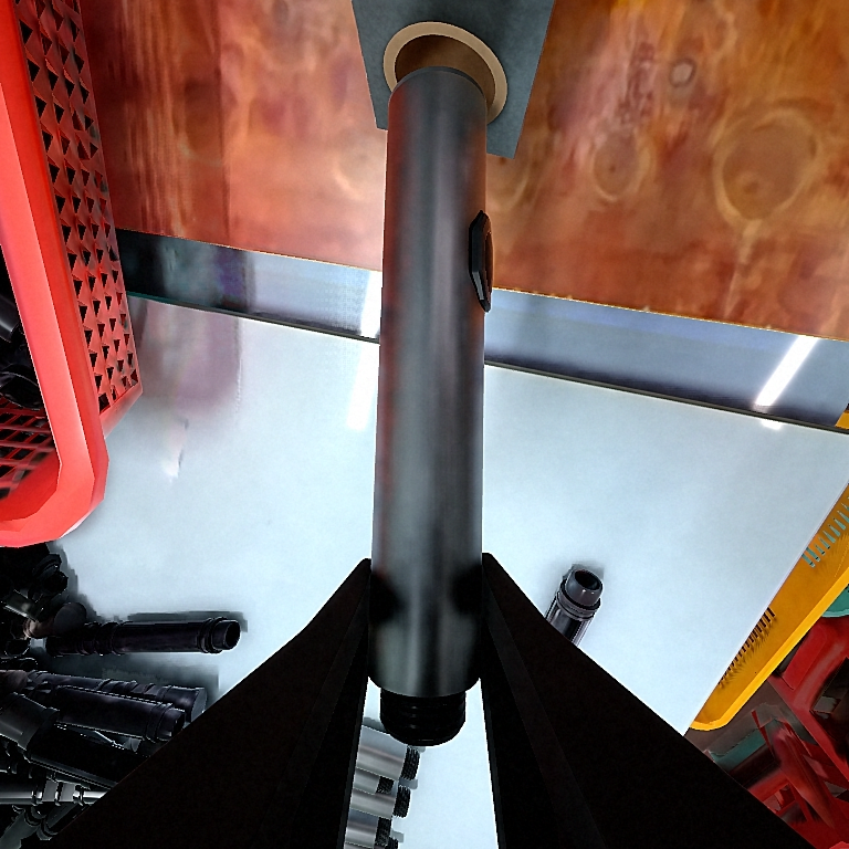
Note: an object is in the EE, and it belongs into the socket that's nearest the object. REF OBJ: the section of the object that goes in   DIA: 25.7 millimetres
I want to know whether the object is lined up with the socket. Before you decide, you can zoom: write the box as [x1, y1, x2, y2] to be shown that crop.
[260, 10, 760, 510]
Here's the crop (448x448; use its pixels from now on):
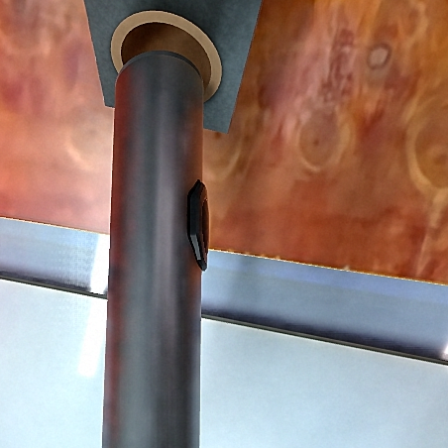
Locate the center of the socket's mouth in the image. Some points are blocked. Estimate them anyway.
[165, 66]
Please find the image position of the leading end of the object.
[159, 89]
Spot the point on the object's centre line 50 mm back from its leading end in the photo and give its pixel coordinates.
[155, 253]
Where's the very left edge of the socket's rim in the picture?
[120, 48]
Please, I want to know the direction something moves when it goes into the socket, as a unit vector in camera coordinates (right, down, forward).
[0.25, -0.97, 0.03]
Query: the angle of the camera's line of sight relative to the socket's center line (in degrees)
51 degrees
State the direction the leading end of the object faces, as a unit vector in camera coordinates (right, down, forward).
[0.03, -0.99, 0.11]
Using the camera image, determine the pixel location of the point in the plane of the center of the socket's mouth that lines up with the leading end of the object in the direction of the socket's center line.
[165, 67]
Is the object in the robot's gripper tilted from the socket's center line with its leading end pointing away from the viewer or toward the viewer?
away
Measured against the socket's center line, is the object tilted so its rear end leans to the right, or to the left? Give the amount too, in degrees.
right, 12 degrees
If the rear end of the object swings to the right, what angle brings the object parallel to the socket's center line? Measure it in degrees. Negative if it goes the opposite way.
-12
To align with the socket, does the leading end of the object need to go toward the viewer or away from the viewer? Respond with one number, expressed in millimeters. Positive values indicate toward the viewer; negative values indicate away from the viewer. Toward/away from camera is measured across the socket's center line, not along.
0.3
